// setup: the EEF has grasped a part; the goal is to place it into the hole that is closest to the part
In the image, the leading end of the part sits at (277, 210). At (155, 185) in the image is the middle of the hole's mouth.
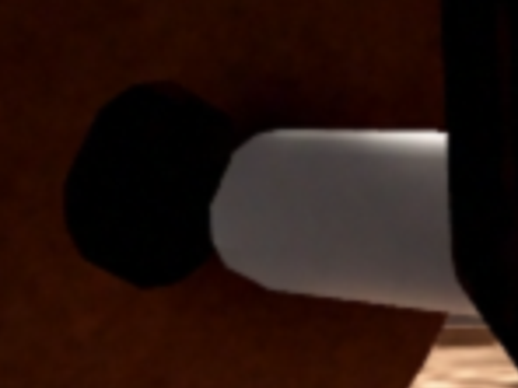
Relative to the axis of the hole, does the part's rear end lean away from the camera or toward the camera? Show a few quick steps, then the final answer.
If it were straight, the part would be seen about 32° from end-on
It's seen about 29° from end-on
Its rear end leans 32 - 29 = 3° toward the camera, so its leading end points away from the camera
Answer: Toward

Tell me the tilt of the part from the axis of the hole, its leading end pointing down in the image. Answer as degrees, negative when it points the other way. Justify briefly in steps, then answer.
Leading end at (277, 210)
20 mm back along its center line: (408, 219)
If it were straight, that would be at (411, 256)
The difference has a component of 33.6 px up in the image
At about 13.55 px/mm, that's 33.6 / 13.55 = 2.5 mm
Its rear end leans asin(2.5 / 20) = 7° that way, so its leading end points down in the image
Answer: 7

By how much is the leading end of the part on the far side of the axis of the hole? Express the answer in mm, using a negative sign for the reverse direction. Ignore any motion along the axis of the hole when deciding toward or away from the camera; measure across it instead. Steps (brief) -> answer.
Leading end at (277, 210), hole at (155, 185)
Gap along the axis ≈ 1.0 mm
Pushed straight in, it lands at (271, 208)
Its miss has a component of 116.5 px away from the camera
Scale that way ≈ 10.7 px/mm
Offset = 116.5 / 10.7 = 10.9 mm
Answer: 10.9

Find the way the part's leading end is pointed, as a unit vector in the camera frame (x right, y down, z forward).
[-0.47, -0.17, 0.86]

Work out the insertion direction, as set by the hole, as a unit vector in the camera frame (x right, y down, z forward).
[-0.49, -0.30, 0.82]
